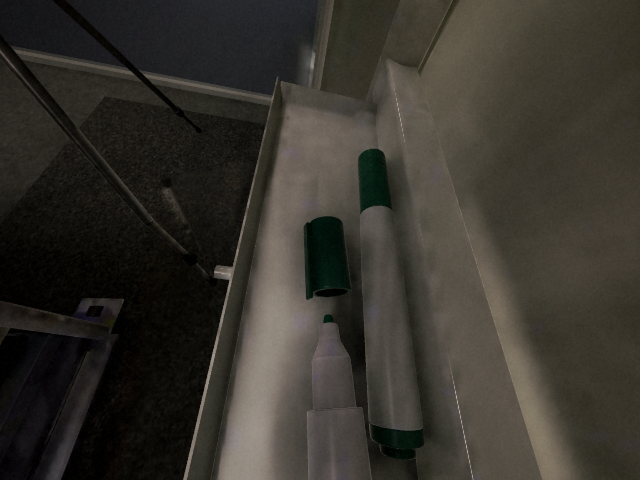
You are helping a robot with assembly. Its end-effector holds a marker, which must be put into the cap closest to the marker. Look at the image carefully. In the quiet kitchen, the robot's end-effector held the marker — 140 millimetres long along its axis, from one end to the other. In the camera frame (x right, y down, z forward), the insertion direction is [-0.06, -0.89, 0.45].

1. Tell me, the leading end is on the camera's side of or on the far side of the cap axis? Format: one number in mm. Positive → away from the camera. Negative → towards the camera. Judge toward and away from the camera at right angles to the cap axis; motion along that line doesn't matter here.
-2.3
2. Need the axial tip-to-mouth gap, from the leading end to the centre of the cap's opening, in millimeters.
9.2
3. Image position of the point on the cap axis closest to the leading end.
(333, 315)
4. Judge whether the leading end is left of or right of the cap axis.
Left
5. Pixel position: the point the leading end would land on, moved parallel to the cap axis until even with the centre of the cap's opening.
(326, 291)
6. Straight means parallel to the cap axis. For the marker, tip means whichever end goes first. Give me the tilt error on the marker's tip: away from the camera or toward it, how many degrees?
Away from the camera, 10.8°
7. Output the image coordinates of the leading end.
(327, 314)
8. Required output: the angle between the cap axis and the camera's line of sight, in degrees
76.8
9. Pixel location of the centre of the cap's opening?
(331, 292)
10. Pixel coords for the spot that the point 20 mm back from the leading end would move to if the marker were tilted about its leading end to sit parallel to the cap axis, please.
(332, 373)
